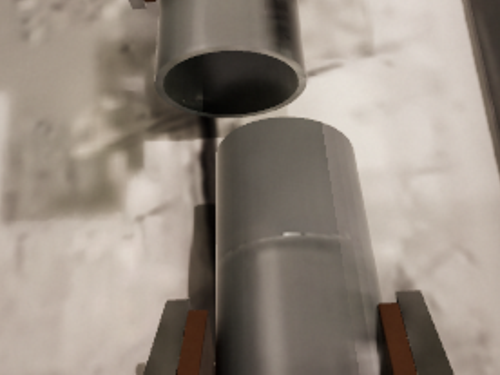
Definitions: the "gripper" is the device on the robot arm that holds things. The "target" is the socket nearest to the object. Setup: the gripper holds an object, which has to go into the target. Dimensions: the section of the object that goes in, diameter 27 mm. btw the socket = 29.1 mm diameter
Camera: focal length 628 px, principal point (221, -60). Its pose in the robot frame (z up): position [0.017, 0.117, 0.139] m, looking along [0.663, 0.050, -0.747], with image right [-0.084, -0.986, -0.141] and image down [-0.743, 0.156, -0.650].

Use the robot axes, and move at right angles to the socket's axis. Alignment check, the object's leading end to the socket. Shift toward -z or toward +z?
-z
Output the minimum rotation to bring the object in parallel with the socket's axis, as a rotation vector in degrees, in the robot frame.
[-1, -11, 1]
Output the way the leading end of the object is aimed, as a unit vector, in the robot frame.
[0.98, -0.08, -0.18]
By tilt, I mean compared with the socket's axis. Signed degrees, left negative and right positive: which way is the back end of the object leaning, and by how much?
-2°
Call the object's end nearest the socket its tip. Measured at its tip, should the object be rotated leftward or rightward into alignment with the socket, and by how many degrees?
Leftward, 2°
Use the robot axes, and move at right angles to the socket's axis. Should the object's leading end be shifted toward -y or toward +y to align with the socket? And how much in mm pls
10.5 mm +y
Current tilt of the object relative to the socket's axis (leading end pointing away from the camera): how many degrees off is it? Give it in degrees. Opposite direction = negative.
11
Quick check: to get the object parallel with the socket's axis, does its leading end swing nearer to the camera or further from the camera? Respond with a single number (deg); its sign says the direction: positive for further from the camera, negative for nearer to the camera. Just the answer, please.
-11
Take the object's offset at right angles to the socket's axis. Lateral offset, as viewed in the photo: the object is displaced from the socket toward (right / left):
Right
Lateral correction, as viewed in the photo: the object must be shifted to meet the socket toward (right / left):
Left
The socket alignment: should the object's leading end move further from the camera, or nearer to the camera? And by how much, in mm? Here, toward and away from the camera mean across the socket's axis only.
2.4 mm further
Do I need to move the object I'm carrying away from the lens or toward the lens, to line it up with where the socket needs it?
I need to move it away from the lens.
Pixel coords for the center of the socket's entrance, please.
(230, 83)
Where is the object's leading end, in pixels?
(285, 157)
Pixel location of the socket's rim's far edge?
(234, 112)
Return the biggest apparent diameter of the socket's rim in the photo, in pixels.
135
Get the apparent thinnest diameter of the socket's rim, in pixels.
64
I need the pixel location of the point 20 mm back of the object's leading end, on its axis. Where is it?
(291, 263)
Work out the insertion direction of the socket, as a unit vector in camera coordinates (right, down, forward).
[-0.01, -0.77, 0.64]
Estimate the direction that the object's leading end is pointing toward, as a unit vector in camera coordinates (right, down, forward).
[0.03, -0.63, 0.78]
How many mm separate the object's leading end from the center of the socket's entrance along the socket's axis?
17.6 mm
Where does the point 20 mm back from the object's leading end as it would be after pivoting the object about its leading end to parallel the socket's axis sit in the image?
(294, 270)
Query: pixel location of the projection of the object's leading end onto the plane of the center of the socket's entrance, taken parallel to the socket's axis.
(278, 76)
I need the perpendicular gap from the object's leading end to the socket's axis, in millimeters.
10.6
